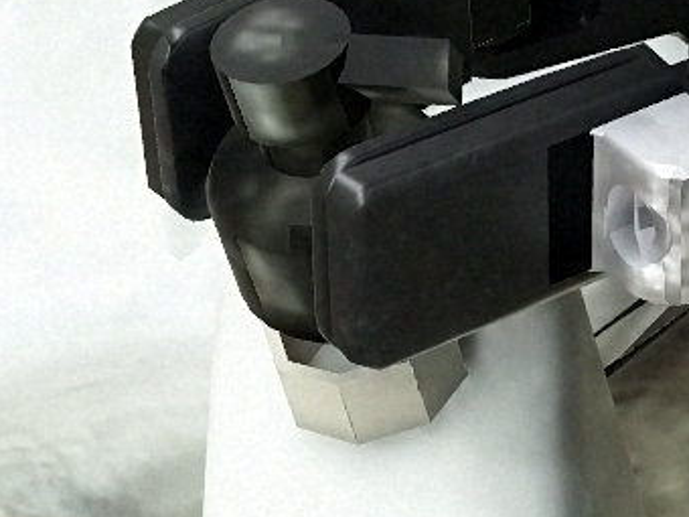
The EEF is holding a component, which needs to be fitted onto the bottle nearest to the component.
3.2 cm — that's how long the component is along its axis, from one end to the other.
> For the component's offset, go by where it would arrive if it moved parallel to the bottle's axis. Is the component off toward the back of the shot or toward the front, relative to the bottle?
Toward the front
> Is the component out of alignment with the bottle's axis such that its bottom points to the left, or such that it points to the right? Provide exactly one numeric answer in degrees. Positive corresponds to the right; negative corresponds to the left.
+1
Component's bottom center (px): [361, 267]
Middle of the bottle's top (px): [353, 316]
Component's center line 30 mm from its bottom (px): [279, 42]
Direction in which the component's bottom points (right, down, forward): [0.31, 0.73, 0.61]
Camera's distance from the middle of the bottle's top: 53.7 cm
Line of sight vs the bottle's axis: 50 degrees
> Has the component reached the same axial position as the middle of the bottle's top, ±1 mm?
No
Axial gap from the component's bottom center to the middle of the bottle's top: 13.0 mm
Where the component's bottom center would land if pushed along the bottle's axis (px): [392, 361]
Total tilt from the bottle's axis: 1 degree
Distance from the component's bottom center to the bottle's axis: 8.8 mm
